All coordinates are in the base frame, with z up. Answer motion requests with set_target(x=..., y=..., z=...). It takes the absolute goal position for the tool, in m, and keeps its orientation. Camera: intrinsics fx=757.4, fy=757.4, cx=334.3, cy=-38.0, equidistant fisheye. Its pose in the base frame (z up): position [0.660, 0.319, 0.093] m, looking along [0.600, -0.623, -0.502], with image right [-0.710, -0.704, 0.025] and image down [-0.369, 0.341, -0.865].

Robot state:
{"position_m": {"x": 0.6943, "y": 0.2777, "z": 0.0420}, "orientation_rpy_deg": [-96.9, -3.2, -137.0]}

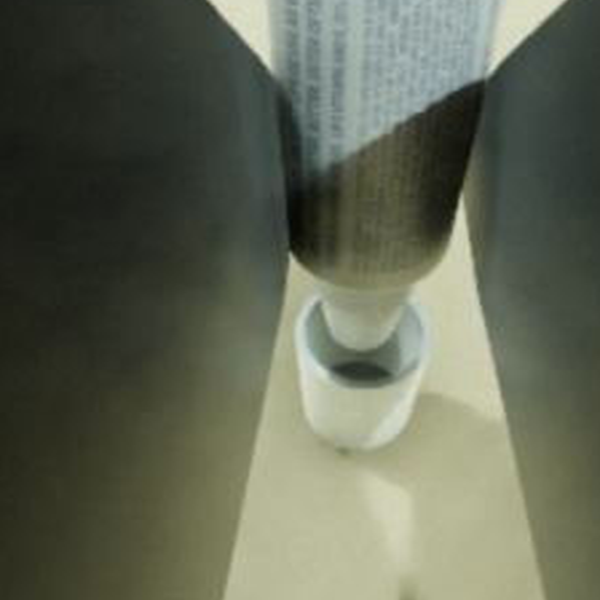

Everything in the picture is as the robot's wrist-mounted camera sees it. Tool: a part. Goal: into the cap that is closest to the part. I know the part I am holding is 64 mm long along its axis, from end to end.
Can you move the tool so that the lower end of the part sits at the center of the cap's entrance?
set_target(x=0.6941, y=0.2772, z=0.0411)
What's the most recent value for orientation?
[-96.9, -3.2, -137.0]
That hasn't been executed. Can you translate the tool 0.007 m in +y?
set_target(x=0.6943, y=0.2847, z=0.0420)
